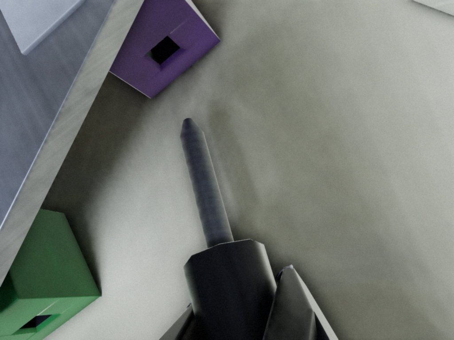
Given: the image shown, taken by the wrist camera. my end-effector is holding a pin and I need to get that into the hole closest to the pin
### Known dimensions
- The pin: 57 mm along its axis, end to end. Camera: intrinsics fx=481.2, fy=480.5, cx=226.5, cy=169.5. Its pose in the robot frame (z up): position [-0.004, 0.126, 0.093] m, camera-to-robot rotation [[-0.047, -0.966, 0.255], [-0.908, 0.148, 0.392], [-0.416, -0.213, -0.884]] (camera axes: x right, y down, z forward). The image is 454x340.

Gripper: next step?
Swing the pin's rear end 14.5° right, pivoting on its leading end. Move the pin 3.5 mm right. Then push it straight in.
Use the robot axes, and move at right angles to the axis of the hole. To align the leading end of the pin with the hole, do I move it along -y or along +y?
-y
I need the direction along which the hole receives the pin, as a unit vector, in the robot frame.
[0.87, 0.48, 0.02]
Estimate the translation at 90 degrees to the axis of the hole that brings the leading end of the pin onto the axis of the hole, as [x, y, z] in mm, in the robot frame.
[1.6, -2.9, -1.2]
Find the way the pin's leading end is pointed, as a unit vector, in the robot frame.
[0.96, 0.26, -0.07]
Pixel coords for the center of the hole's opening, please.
[164, 52]
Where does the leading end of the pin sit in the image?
[187, 119]
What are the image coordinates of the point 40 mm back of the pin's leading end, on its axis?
[238, 312]
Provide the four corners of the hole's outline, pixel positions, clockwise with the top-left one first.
[146, 55], [167, 36], [181, 49], [161, 66]
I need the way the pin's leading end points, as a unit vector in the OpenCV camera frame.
[-0.26, -0.88, 0.41]
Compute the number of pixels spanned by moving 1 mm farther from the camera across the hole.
2.9
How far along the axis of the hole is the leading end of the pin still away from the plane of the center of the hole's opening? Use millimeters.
17.9 mm
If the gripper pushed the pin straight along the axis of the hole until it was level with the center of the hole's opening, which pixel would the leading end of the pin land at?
[150, 59]
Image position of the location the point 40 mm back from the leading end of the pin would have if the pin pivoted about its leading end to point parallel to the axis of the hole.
[292, 289]
